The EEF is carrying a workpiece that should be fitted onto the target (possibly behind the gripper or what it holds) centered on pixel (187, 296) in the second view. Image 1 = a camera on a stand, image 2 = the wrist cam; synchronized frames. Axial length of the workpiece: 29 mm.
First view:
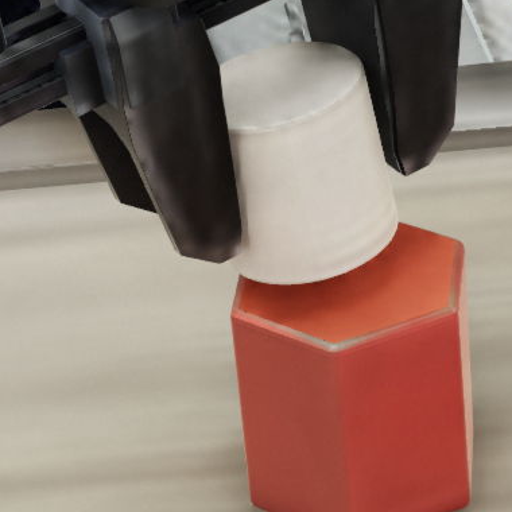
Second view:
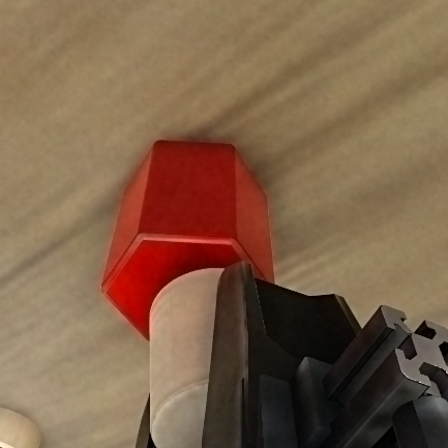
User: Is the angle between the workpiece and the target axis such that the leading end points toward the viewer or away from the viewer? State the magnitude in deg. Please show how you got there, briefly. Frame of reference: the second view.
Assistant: Leading end at (212, 313)
10 mm back along its center line: (216, 347)
If it were straight, that would be at (210, 349)
The difference has a component of 1.9 px toward the viewer
At about 2.93 px/mm, that's 1.9 / 2.93 = 0.6 mm
Its tail end leans asin(0.6 / 10) = 3° that way, so its leading end points away from the viewer
=> 3° away
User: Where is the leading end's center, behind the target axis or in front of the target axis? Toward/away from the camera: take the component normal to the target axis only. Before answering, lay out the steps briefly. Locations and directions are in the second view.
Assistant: The second view: leading end at (212, 313), target at (187, 296)
The first view: leading end at (312, 239), target at (348, 274)
Let g be the gap along the axis, d the offset away from the second view's camera, and s the offset to the right in the second view
s ≈ 6.0 mm
In the second view it looks 3.2 mm out along the axis: 0.74 g + 0.67 d - 0.02 s = 3.2
In the first view it looks -5.3 mm across the axis (right is positive): 0.64 d - 0.77 s = -5.3
Solving: g = 5.4 mm, d = -1.1 mm
=> in front
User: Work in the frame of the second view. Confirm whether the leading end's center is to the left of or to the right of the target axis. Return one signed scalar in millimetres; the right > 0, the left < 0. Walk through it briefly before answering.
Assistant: Leading end at (212, 313), target at (187, 296)
Gap along the axis ≈ 5.4 mm
Pushed straight on, it lands at (212, 295)
Its miss has a component of 25.4 px to the right
Scale that way ≈ 4.2 px/mm
Offset = 25.4 / 4.2 = 6.0 mm
=> 6.0
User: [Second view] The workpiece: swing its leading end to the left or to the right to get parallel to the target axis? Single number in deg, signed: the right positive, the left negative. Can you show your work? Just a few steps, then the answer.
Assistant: Leading end at (212, 313)
10 mm back along its center line: (216, 347)
If it were straight, that would be at (210, 349)
The difference has a component of 5.6 px to the right
At about 4.66 px/mm, that's 5.6 / 4.66 = 1.2 mm
Its tail end leans asin(1.2 / 10) = 7° that way, so its leading end points to the left
=> 7
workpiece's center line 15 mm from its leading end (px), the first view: (293, 160)
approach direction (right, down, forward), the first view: [0.11, 0.84, 0.53]
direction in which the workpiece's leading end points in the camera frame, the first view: [0.24, 0.84, 0.49]
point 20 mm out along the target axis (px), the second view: (181, 368)
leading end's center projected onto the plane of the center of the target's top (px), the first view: (315, 266)
